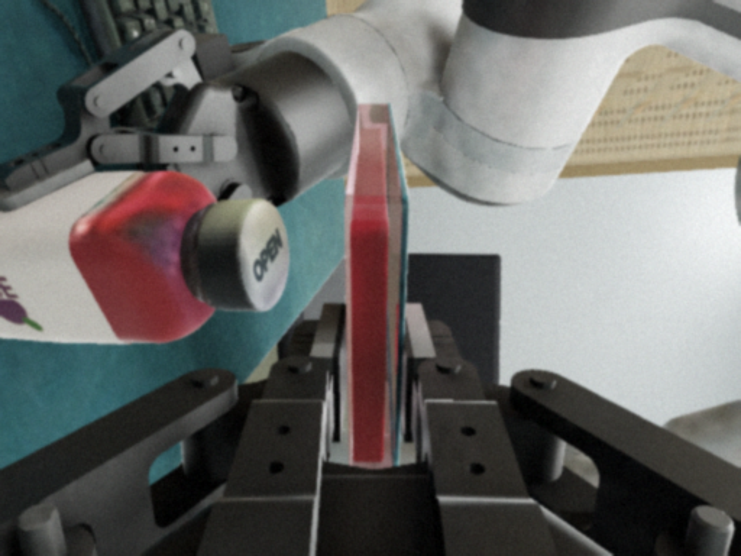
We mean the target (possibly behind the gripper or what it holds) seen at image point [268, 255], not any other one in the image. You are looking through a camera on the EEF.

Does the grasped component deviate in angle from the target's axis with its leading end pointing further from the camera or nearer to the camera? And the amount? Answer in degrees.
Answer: Nearer, 15°

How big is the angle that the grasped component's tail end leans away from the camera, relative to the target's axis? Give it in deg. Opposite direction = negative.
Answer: 15

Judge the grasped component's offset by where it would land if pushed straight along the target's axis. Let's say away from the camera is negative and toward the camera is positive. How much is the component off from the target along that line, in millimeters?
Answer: +9.6 mm

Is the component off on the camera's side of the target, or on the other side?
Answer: the camera's side

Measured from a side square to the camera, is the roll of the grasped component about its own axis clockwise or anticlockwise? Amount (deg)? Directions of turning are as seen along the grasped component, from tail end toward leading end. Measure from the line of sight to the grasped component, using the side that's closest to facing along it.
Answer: Anticlockwise, 24°
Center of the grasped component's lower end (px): [354, 260]
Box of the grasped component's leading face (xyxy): [344, 102, 359, 498]
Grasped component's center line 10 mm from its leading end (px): [383, 260]
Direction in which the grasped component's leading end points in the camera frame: [-1.00, -0.01, 0.00]
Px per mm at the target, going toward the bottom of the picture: 2.6
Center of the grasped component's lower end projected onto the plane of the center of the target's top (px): [257, 260]
